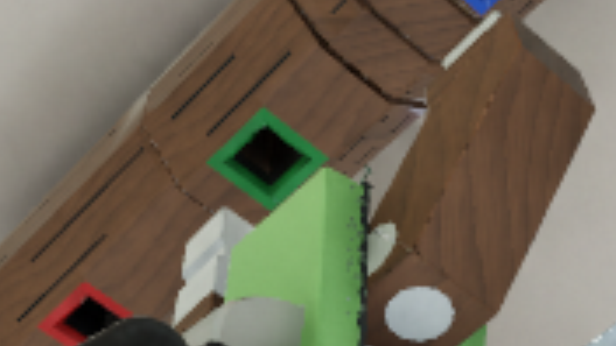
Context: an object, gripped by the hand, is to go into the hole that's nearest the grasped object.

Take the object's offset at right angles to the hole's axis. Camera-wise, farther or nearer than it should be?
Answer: Nearer

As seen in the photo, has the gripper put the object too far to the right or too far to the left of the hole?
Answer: It has put it too far to the left.

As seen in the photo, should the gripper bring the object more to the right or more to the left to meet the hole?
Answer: It should bring it more to the right.

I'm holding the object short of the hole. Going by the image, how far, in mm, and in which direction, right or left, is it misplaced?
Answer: 6.8 mm, left
